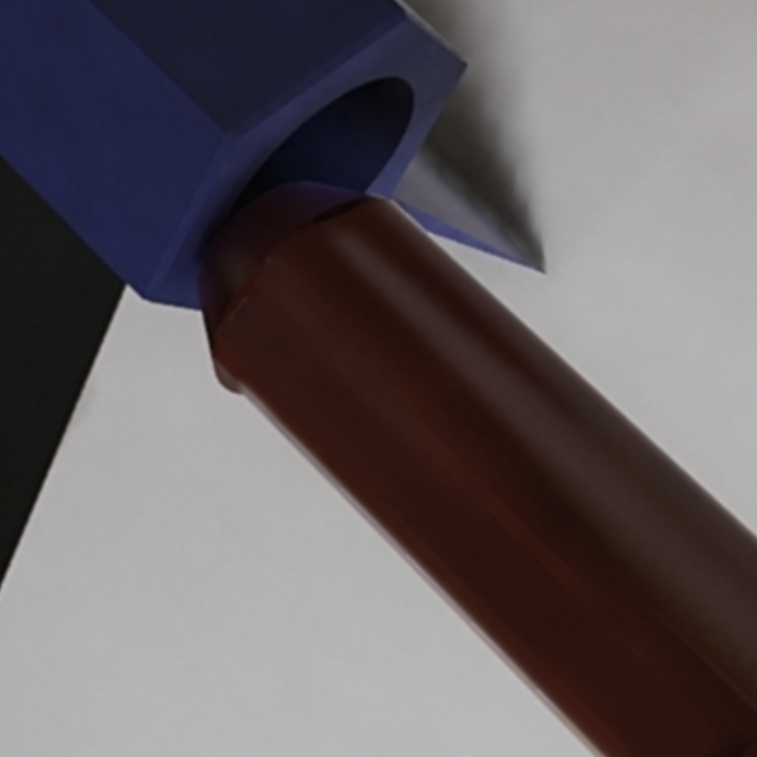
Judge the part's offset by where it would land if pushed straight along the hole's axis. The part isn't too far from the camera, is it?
No, it isn't.

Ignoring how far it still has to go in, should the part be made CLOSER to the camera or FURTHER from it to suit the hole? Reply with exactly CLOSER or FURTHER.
FURTHER

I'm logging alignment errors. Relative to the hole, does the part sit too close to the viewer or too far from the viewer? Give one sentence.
It sits too close to the viewer.

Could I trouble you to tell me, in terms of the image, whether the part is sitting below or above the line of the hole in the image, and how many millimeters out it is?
Below, 5.4 mm

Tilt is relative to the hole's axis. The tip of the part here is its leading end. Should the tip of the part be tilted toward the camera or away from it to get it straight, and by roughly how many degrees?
Toward the camera, 11°

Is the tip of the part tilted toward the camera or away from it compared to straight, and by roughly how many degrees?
Away from the camera, 11°
